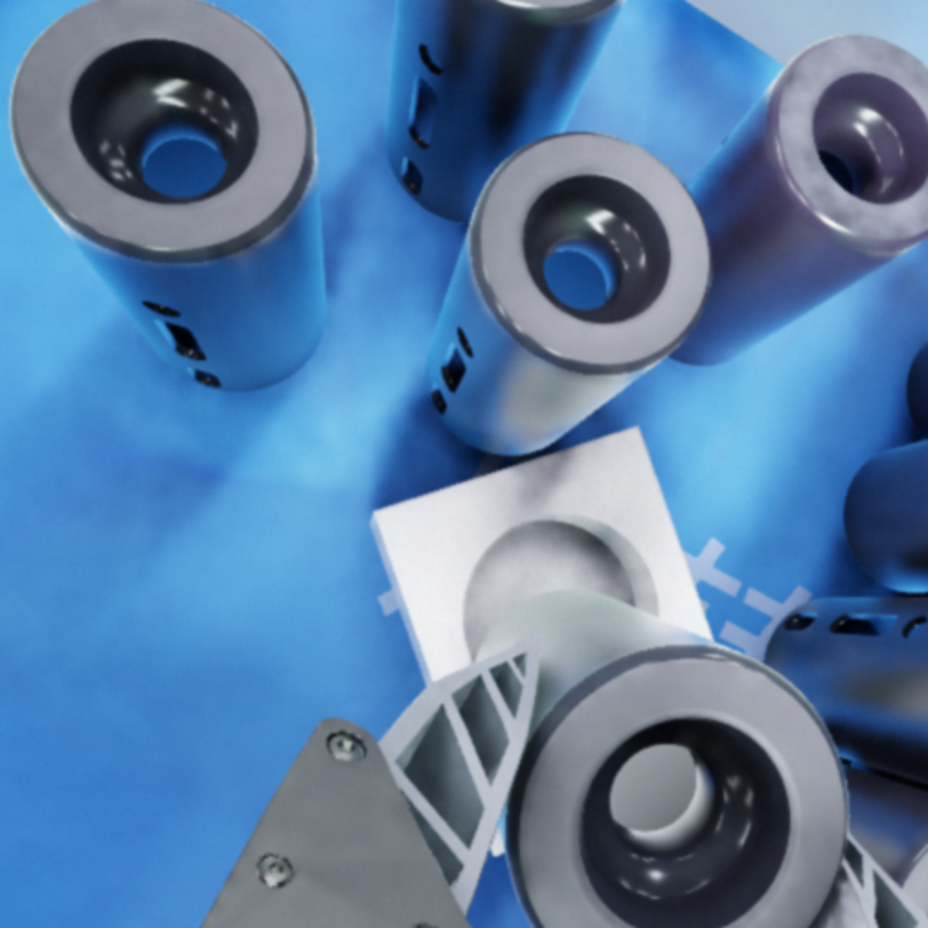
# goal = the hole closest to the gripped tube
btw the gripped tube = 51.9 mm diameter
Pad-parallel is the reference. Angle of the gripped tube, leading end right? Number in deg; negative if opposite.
-1
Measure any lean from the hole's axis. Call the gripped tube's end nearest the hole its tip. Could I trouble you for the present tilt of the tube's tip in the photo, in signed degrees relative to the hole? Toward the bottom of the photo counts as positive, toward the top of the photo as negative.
-5°
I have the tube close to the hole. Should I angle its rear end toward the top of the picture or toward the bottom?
Top
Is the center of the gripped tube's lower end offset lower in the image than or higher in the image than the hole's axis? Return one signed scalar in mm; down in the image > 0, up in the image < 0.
19.0
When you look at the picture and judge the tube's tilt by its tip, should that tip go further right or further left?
The tip should go further left.
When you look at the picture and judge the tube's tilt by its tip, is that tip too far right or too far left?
The tip is too far right.
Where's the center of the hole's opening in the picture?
(563, 614)
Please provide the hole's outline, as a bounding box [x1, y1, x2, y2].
[463, 514, 658, 716]
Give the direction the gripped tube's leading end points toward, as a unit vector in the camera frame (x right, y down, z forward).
[-0.19, 0.01, 0.98]
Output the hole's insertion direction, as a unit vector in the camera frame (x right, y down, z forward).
[-0.27, 0.10, 0.96]
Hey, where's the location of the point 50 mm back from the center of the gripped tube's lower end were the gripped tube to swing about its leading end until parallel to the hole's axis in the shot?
(625, 708)
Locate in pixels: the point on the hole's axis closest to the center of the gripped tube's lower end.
(570, 614)
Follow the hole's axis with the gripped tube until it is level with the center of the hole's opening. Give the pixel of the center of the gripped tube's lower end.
(562, 684)
